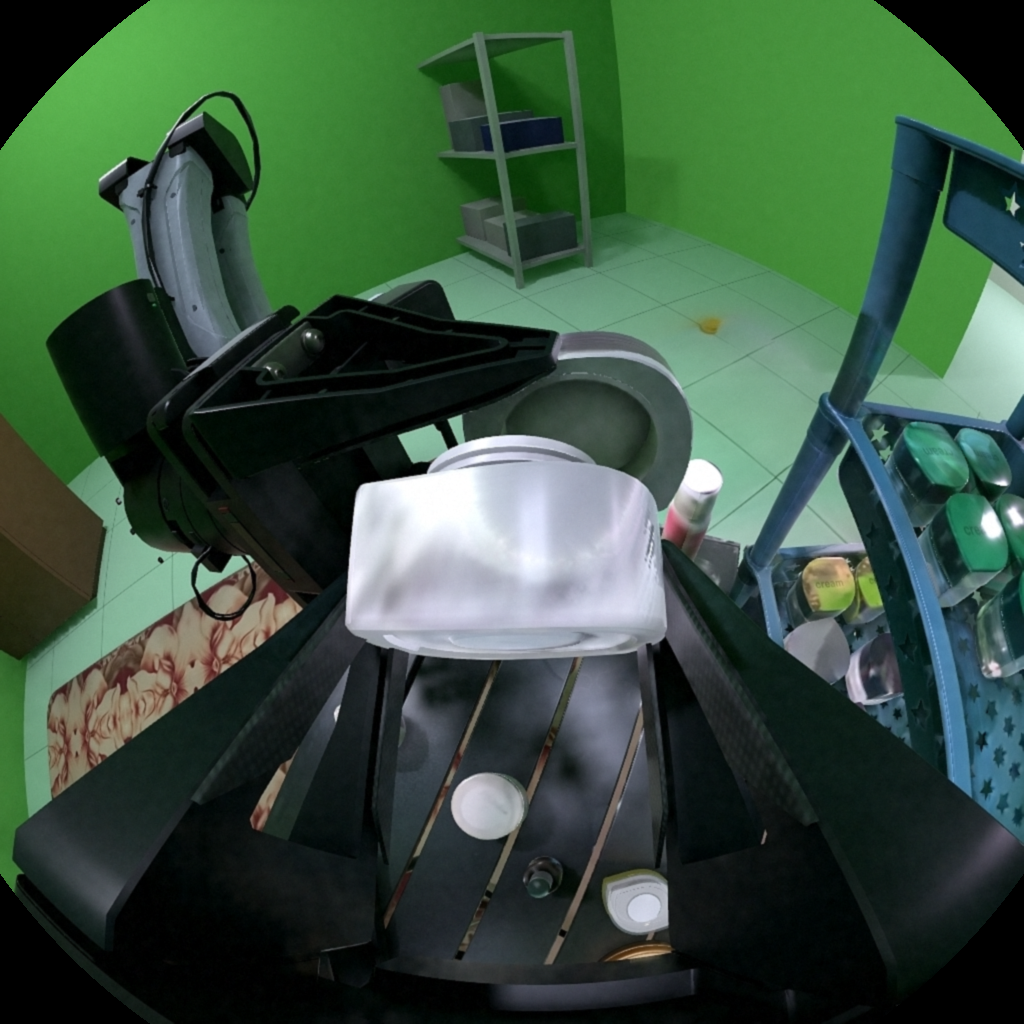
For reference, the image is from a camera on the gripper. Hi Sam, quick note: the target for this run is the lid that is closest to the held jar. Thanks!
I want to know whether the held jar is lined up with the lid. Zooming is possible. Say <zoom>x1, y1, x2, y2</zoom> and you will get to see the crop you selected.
<zoom>310, 280, 750, 720</zoom>
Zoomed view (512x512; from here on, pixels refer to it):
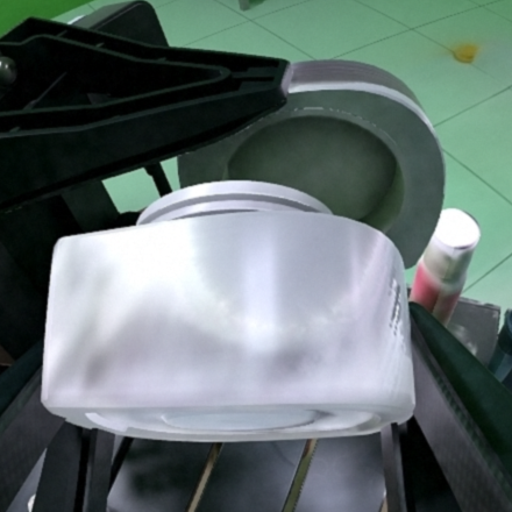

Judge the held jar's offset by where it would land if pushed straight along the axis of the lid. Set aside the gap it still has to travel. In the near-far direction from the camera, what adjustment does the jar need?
Move it farther from the camera.

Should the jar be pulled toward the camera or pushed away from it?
pushed

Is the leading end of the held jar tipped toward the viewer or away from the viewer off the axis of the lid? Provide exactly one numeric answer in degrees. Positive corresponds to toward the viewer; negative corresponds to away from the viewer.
20

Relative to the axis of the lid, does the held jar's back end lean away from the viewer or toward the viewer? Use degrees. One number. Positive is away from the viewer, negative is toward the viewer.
20

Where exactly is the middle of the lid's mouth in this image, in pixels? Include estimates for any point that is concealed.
(313, 197)

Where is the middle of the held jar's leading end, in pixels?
(236, 238)

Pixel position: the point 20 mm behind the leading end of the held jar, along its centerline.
(237, 348)

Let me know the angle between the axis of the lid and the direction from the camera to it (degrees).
38

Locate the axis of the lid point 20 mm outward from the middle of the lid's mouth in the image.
(315, 266)

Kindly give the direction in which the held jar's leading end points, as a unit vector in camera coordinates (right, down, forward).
[0.00, -0.91, 0.41]

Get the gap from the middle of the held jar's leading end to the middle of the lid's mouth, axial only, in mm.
17.4

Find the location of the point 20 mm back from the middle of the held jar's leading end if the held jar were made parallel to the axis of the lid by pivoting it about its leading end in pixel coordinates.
(224, 328)

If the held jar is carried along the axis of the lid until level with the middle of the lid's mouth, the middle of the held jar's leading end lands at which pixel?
(245, 180)

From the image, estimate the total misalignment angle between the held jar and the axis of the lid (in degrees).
20
